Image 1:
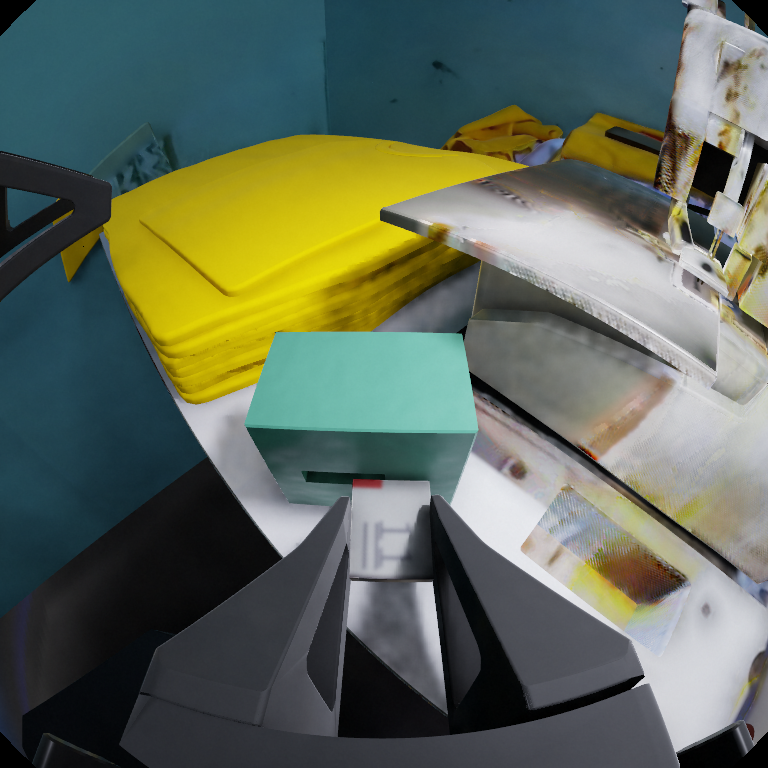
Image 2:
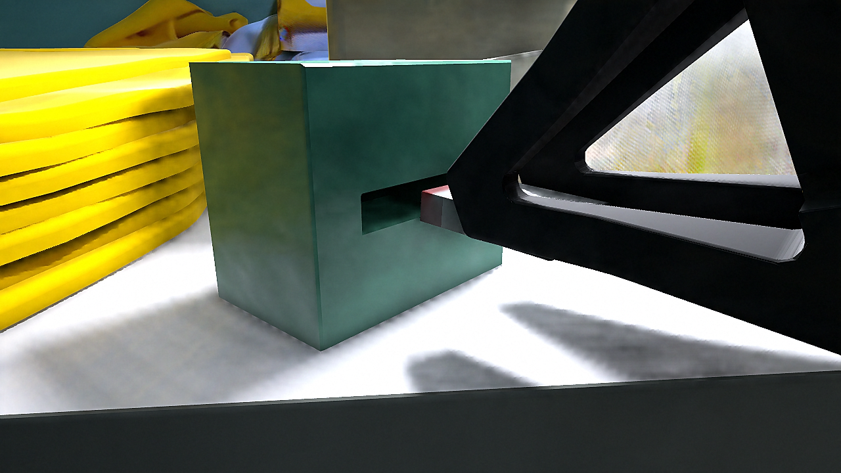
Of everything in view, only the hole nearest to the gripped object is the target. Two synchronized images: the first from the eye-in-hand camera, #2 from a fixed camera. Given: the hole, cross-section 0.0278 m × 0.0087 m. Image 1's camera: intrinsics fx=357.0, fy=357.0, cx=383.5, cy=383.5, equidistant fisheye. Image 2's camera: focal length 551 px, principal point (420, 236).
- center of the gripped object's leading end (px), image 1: (391, 483)
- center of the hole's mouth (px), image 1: (343, 478)
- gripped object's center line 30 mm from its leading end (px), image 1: (388, 571)
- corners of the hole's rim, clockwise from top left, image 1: (300, 470), (385, 474), (385, 485), (305, 482)
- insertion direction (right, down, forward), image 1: [0.03, -0.75, 0.66]
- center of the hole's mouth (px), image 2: (408, 201)
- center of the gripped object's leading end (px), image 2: (454, 196)
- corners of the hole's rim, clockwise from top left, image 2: (360, 193), (448, 172), (448, 208), (362, 235)
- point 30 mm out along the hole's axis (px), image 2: (527, 228)
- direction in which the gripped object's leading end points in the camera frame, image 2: [-0.75, -0.26, 0.61]
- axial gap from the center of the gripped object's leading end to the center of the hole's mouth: 0.5 mm
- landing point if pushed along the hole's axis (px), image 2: (453, 196)
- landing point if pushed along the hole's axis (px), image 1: (391, 482)
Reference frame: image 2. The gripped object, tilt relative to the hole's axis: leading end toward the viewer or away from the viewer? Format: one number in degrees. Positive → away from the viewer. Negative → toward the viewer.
-1.1
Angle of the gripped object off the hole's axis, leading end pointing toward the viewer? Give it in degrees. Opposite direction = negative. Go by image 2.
1.1
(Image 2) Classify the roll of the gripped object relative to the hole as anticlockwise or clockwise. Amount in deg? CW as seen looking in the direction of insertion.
clockwise, 1.3 degrees
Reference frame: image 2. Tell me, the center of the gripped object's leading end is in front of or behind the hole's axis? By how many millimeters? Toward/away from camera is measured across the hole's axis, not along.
behind, 15.6 mm
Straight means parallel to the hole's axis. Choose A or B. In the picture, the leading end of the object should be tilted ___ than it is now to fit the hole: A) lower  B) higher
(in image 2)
A
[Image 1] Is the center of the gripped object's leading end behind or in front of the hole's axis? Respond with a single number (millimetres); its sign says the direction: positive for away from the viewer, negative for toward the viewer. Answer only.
0.5
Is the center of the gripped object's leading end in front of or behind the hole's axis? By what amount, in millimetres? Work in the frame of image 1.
behind, 0.5 mm
